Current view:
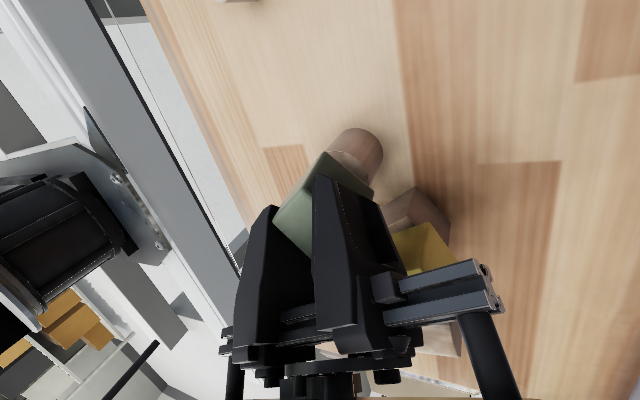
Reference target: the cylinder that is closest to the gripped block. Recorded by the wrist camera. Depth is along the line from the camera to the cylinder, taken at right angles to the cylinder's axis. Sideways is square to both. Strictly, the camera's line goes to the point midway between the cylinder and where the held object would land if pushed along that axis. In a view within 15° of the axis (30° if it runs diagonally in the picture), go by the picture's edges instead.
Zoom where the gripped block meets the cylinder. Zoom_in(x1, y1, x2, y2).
zoom_in(270, 120, 390, 240)
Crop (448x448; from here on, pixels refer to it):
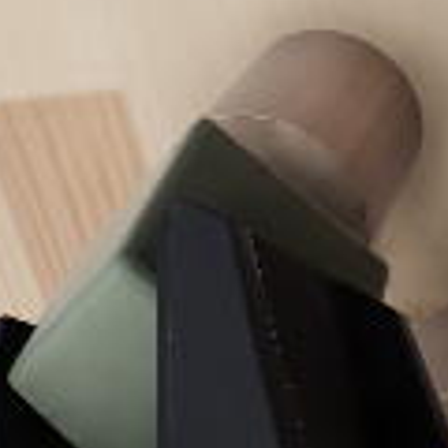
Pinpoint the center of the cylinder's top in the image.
(256, 222)
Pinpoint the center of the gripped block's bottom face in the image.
(231, 260)
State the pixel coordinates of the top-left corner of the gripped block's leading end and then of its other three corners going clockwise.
(202, 109), (400, 269), (255, 386), (76, 251)
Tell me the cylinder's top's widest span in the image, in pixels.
230
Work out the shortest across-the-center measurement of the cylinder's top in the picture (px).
186
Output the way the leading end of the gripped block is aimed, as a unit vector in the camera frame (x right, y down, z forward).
[0.27, -0.60, 0.76]
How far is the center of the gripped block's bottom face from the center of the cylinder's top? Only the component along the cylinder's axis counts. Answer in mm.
9 mm
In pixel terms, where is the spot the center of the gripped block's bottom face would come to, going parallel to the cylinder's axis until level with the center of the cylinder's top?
(258, 222)
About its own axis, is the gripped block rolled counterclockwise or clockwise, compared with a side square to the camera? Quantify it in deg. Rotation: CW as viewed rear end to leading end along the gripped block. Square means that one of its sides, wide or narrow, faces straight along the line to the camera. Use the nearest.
19° clockwise
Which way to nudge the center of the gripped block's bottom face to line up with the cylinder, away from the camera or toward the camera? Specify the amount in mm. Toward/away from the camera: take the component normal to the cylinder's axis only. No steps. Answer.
0 mm
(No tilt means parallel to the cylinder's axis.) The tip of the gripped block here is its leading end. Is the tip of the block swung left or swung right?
It's swung left.
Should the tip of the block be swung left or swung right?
It should be swung right.
